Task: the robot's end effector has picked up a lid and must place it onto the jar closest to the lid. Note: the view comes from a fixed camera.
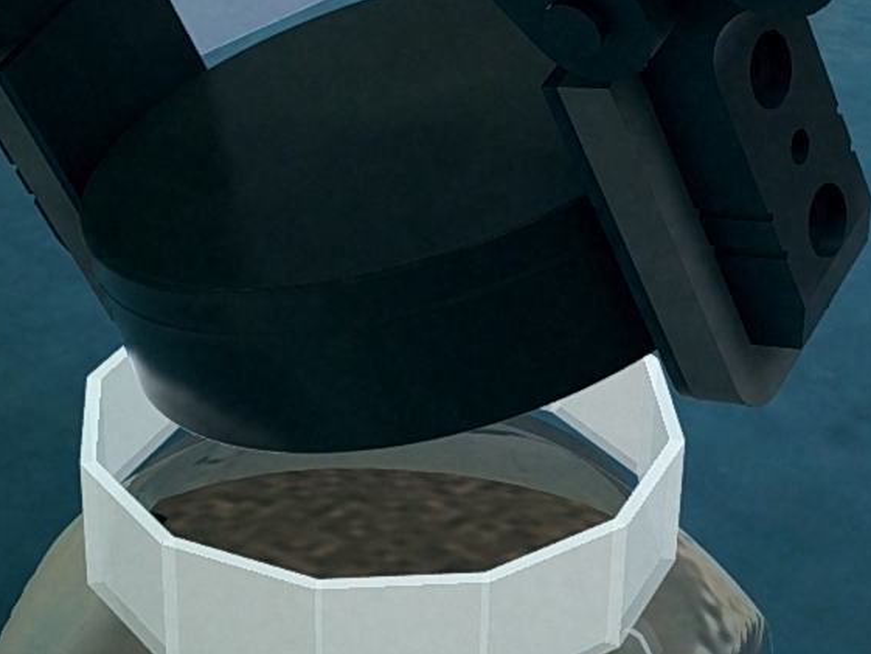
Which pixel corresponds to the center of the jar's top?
(381, 408)
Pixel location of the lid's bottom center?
(453, 260)
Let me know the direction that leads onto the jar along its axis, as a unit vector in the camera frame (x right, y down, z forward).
[-0.03, 0.88, 0.47]
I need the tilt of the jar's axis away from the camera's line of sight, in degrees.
58
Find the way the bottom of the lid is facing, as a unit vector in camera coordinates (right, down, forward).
[0.27, 0.86, 0.44]
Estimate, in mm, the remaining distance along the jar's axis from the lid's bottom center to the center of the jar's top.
11.3 mm
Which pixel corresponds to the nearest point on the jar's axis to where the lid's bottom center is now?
(382, 306)
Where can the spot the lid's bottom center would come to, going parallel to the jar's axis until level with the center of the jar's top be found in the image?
(450, 360)
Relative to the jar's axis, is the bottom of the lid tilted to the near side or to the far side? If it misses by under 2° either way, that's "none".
none
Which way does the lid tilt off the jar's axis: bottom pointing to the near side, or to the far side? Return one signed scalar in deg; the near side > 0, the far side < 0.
1
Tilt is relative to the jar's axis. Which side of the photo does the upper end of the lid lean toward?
The left.
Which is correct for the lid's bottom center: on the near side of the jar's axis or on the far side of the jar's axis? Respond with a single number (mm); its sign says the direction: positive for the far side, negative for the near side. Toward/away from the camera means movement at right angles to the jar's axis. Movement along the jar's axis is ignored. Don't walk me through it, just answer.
9.1
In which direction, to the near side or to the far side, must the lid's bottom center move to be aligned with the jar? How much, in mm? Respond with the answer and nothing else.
9.1 mm to the near side
